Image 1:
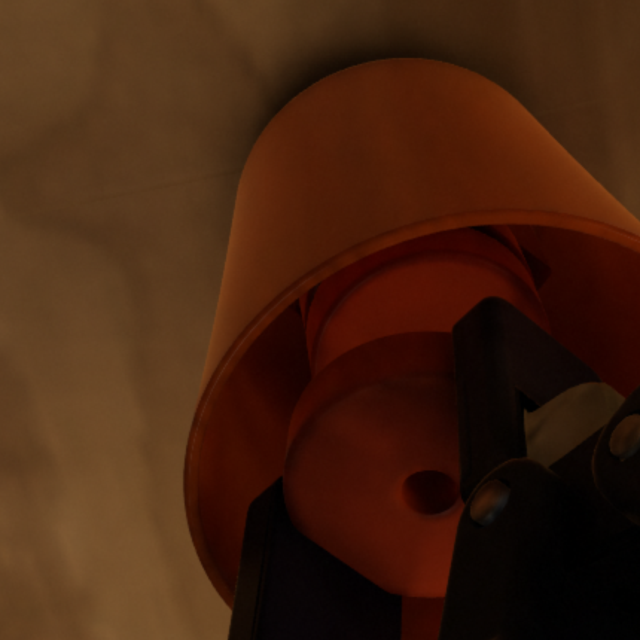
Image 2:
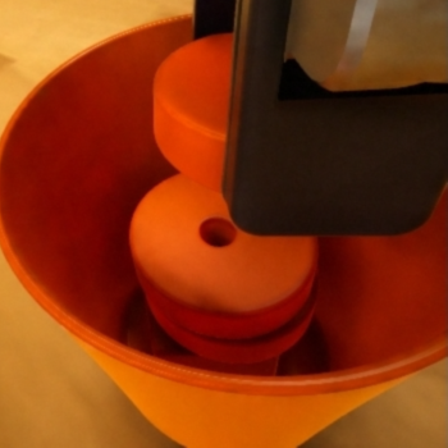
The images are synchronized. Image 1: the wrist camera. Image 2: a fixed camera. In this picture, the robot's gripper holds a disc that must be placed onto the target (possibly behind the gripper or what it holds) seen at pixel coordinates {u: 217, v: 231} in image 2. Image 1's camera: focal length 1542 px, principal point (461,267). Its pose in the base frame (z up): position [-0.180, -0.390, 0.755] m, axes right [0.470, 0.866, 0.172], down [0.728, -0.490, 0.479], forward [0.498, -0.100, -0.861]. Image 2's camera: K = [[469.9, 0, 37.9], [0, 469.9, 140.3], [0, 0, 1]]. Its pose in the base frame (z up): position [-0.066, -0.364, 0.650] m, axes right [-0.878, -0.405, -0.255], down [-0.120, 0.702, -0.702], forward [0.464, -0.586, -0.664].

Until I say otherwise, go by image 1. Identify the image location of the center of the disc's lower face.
(429,443)
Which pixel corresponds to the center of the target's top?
(433,361)
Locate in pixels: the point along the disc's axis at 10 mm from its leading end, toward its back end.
(429,493)
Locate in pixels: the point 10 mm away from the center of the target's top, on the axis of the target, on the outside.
(444,397)
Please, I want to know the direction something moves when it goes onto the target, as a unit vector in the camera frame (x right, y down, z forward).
[-0.17, -0.48, 0.86]
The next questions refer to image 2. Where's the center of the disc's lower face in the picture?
(270,129)
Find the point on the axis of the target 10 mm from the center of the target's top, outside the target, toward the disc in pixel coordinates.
(217,202)
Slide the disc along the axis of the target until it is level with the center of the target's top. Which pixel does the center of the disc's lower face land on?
(260,234)
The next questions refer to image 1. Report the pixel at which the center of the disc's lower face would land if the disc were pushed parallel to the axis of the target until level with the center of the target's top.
(398,328)
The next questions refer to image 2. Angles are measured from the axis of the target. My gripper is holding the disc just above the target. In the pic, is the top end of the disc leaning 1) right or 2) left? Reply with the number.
1
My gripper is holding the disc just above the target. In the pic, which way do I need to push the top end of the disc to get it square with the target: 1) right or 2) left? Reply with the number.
2
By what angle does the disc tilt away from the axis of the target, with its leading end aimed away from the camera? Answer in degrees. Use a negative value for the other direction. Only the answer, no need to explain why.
-9
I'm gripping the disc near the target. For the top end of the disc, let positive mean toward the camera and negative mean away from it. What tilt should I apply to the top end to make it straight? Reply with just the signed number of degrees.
9
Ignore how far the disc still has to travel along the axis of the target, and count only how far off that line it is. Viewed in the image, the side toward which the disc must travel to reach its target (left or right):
Left
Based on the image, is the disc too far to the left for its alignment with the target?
No
